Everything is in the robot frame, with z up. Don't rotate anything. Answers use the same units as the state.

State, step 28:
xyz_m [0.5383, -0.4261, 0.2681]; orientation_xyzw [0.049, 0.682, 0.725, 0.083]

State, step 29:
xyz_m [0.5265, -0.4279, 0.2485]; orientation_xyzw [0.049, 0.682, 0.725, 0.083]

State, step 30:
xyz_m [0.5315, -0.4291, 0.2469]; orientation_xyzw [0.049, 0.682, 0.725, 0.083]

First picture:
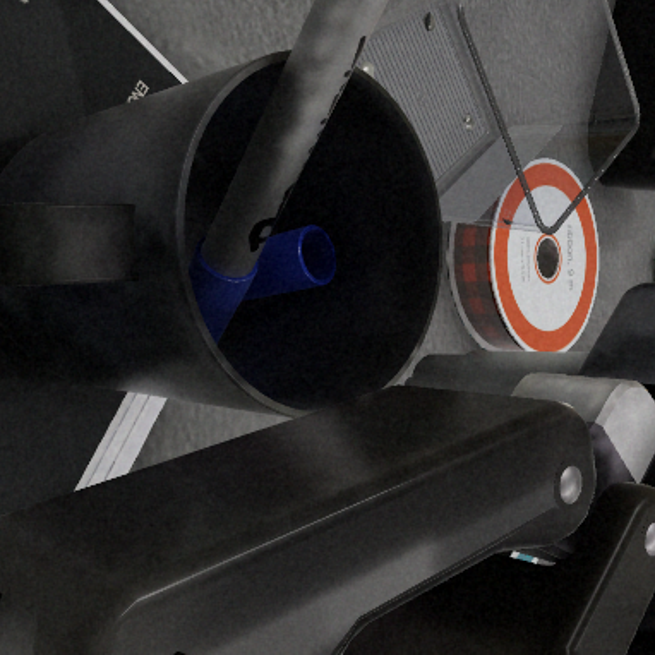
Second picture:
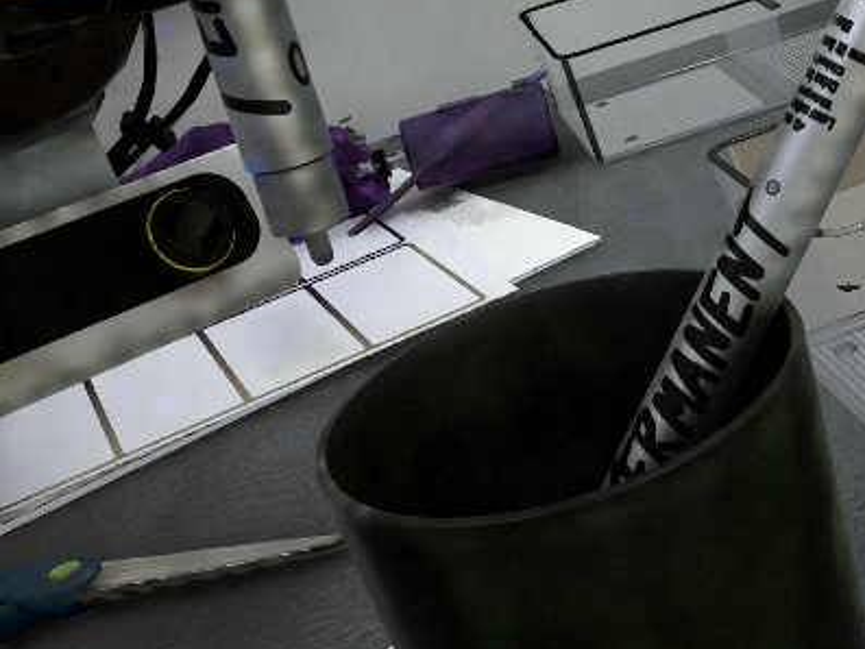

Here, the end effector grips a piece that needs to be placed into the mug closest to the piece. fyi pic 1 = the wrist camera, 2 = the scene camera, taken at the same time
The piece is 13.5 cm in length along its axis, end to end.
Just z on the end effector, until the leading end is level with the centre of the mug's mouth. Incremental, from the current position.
[0.0000, 0.0000, -0.0267]

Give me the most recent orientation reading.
[0.049, 0.682, 0.725, 0.083]
